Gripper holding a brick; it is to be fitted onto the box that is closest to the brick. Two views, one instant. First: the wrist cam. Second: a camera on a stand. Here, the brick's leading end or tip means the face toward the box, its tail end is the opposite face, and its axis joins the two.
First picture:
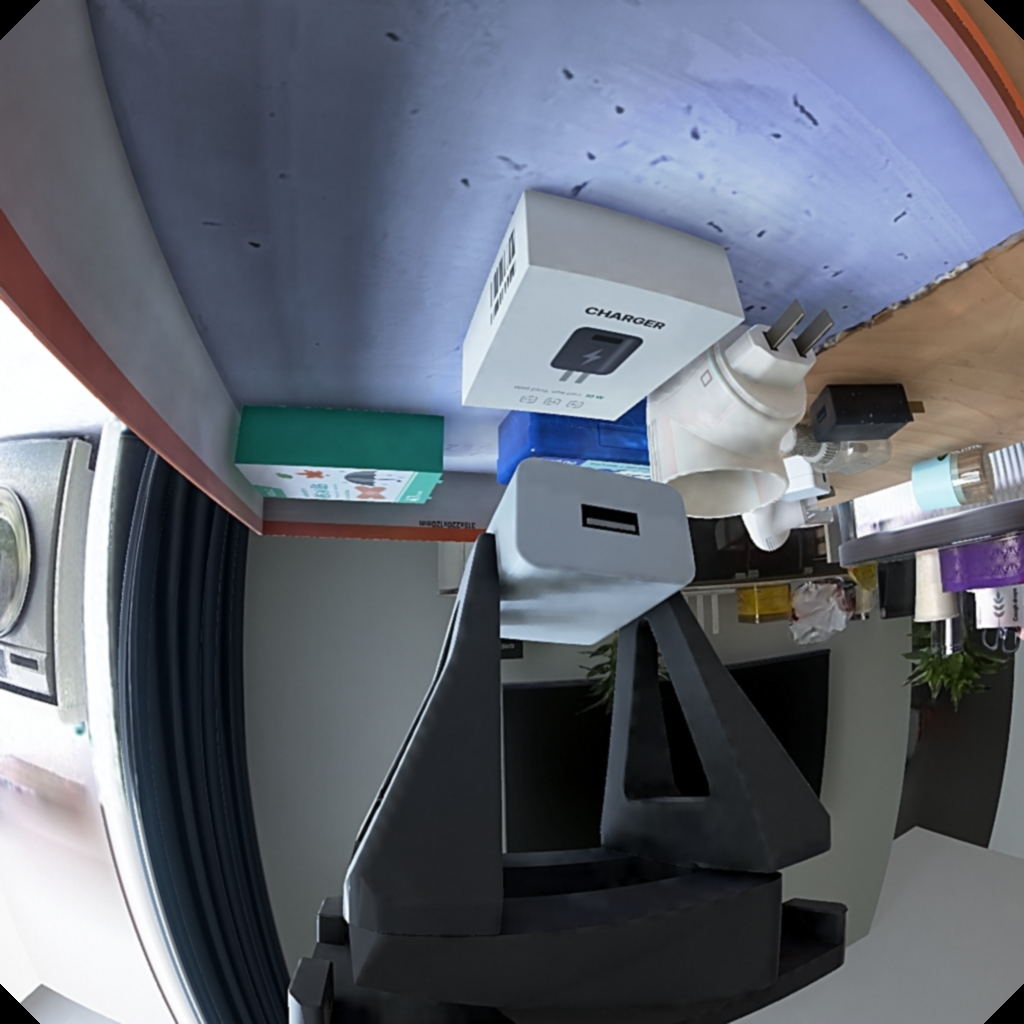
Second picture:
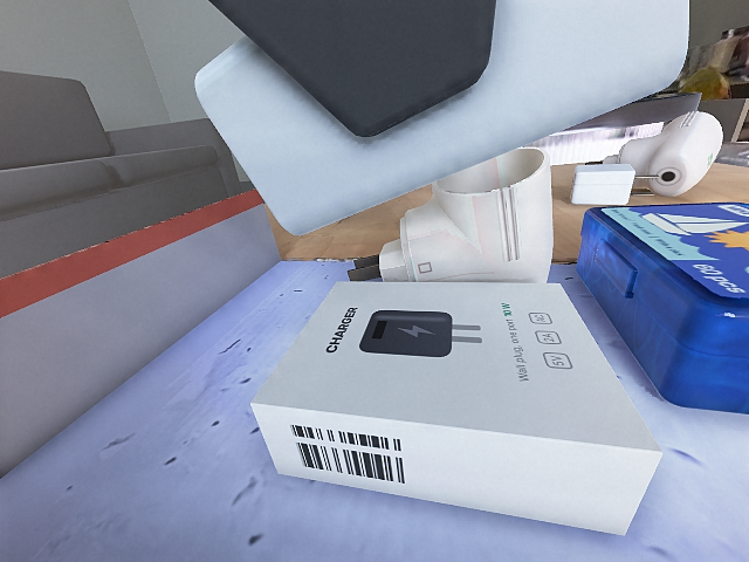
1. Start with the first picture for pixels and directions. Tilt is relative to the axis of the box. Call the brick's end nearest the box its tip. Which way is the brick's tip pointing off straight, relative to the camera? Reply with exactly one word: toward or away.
away
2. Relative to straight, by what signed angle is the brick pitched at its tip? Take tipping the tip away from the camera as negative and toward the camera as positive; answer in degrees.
-19.7°
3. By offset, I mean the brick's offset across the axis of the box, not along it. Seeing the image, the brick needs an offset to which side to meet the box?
The right
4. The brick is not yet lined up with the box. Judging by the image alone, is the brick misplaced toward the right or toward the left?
Toward the left
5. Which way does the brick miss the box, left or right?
left
